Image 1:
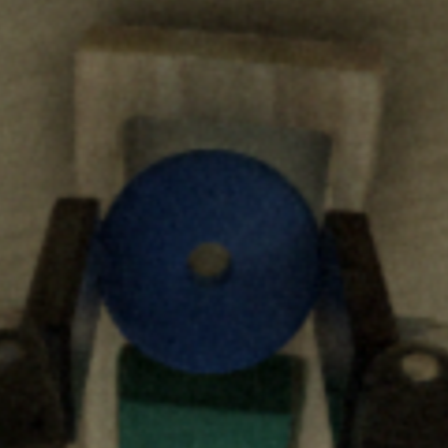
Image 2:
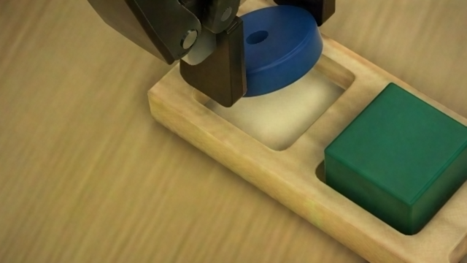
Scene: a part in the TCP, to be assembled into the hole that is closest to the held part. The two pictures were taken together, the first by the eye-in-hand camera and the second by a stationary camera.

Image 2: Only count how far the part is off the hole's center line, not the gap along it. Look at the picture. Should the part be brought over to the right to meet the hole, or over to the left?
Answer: right
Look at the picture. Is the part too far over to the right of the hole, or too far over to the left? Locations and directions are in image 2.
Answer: left
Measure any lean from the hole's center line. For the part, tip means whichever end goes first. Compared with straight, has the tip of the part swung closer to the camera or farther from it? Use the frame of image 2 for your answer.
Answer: closer
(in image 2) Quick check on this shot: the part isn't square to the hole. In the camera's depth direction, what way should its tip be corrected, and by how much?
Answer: Away from the camera, 20°
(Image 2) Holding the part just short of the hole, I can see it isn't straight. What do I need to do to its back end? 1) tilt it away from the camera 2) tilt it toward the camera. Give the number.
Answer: 2
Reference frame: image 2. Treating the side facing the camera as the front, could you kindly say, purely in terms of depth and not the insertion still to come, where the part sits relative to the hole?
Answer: In front of it
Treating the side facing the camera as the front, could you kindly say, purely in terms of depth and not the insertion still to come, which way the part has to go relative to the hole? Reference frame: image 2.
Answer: Toward the back
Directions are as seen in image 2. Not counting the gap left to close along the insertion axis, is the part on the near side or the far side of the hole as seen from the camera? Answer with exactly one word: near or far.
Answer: near
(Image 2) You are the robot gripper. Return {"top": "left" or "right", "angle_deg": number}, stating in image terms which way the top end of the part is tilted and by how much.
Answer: {"top": "left", "angle_deg": 14}
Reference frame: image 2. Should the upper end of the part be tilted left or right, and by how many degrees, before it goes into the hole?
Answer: Right, 14 degrees
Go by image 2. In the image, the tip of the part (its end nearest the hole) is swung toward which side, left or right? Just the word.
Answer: right
